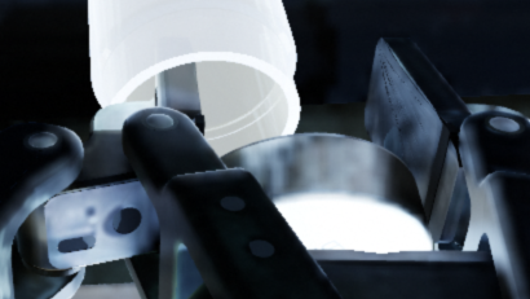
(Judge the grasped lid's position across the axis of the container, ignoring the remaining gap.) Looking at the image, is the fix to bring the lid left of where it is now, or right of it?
The fix is to bring it left.
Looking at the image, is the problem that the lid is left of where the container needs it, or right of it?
It's right of it.
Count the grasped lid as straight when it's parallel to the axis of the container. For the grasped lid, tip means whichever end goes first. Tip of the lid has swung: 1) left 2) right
2
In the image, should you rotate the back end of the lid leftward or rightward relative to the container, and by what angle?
Rightward, 4°
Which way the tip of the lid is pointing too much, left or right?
It points too much to the right.
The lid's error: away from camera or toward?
Away from the camera.
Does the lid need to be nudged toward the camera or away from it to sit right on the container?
Toward it
